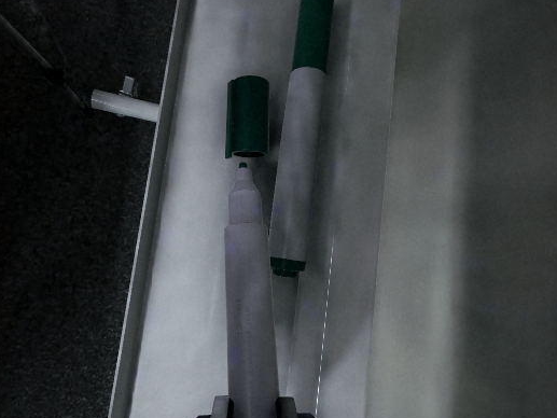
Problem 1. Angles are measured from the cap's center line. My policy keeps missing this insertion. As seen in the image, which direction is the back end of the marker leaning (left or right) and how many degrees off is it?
Right, 4.2 degrees
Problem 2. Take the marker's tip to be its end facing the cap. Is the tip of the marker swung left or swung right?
It's swung left.
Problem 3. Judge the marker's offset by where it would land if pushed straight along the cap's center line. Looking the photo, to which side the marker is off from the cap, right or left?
Left
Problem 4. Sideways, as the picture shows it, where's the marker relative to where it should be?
Too far left
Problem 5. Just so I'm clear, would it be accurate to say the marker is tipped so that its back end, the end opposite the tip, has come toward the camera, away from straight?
Yes
